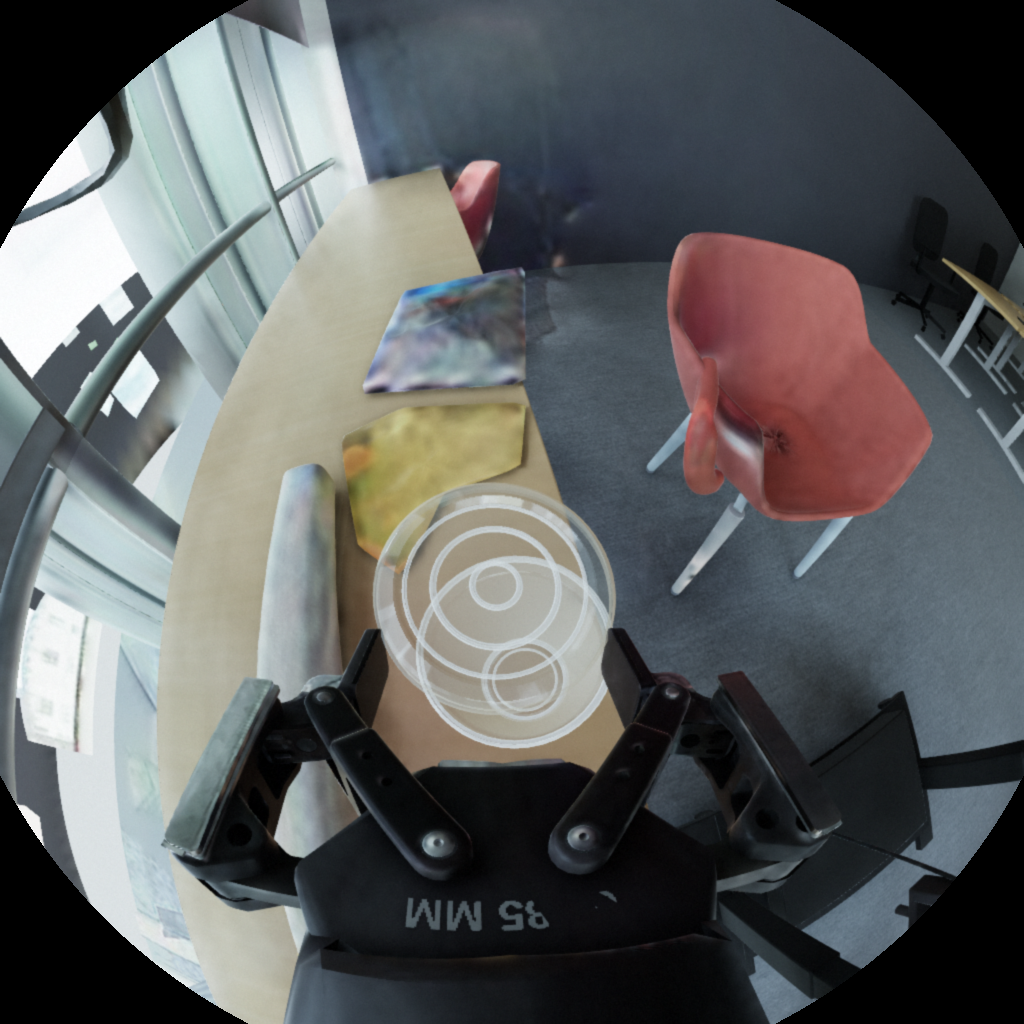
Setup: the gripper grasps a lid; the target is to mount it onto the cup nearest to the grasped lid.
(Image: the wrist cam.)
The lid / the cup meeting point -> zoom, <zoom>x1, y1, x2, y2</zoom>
<zoom>280, 350, 710, 780</zoom>
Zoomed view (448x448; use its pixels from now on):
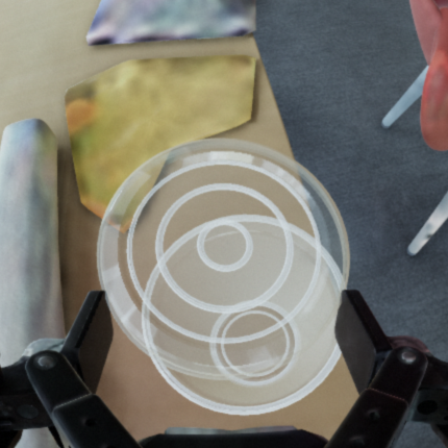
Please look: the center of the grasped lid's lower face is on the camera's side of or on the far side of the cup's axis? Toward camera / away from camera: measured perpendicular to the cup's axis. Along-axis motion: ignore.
Far side
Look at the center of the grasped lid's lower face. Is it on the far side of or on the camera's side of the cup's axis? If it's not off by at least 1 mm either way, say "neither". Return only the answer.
Far side
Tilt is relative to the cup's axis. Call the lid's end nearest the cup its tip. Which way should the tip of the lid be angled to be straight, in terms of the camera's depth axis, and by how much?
Toward the camera, 4°
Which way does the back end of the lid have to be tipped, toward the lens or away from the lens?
Away from the lens
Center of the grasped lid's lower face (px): (224, 251)
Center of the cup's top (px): (243, 309)
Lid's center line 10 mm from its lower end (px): (225, 242)
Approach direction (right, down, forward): [0.08, 0.52, 0.85]
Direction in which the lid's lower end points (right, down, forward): [-0.09, 0.50, 0.86]
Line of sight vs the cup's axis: 13 degrees
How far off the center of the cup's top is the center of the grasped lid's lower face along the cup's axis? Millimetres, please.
Unclear when looking along the axis: about 24 to 43 mm. A side view would settle it.
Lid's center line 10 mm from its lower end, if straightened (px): (220, 242)
